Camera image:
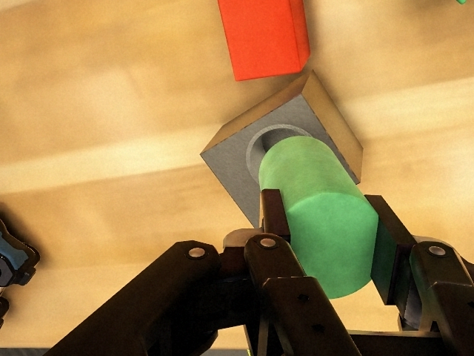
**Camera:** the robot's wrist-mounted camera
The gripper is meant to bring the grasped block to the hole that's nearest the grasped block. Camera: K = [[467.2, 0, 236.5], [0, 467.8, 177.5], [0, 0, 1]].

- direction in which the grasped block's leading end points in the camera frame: [0.00, -0.33, 0.94]
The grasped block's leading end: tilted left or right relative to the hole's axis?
left
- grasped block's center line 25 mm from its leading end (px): (306, 193)
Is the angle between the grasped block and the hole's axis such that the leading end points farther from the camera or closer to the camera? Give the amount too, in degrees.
13 degrees farther
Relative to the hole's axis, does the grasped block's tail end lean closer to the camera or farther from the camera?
closer
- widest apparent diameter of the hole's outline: 71 px
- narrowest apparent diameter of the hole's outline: 63 px
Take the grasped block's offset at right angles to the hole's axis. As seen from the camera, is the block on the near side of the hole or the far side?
near
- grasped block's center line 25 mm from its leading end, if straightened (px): (289, 200)
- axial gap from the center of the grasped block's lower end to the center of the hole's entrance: 33.0 mm
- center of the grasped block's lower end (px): (298, 174)
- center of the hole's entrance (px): (284, 161)
